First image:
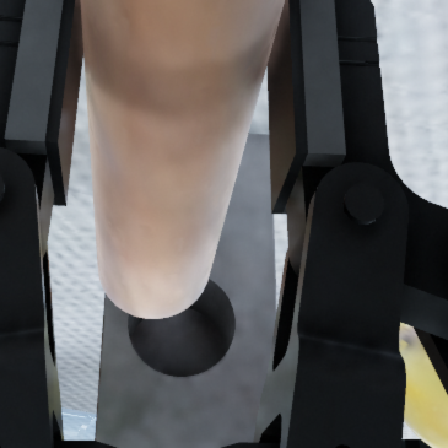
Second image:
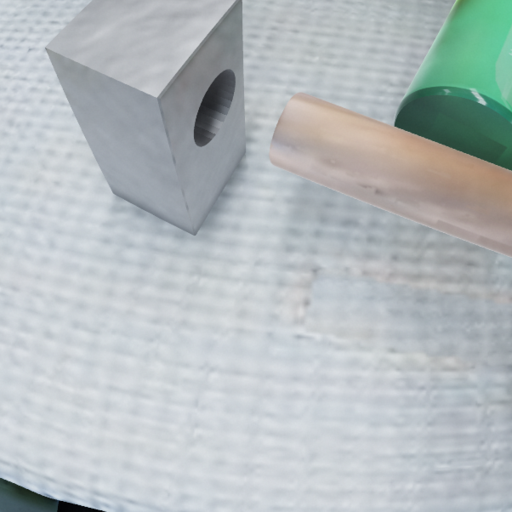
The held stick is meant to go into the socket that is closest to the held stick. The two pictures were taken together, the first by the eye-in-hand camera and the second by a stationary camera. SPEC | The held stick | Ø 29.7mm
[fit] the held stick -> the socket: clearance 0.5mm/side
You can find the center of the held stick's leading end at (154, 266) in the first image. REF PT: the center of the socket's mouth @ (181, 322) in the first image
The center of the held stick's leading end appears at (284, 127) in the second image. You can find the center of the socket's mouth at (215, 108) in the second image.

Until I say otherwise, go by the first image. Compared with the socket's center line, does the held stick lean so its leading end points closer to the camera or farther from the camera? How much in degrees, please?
Farther, 1.5°
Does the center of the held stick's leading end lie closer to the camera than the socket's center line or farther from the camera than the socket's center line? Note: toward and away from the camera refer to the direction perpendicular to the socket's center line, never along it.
Farther
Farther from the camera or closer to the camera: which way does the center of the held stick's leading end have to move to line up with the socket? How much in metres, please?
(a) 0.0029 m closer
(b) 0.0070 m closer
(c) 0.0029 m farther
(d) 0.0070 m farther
b
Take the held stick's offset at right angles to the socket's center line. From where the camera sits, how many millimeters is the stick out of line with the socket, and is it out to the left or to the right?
9.6 mm, to the left
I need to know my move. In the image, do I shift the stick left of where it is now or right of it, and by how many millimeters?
Right of it, 9.6 mm
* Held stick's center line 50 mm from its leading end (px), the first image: (161, 196)
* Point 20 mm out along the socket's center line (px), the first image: (185, 301)
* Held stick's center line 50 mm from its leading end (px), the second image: (409, 175)
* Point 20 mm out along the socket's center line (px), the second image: (264, 128)
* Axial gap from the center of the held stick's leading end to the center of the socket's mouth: 0.0241 m
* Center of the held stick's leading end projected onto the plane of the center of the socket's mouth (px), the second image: (228, 104)
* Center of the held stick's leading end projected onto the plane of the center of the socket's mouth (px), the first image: (151, 294)
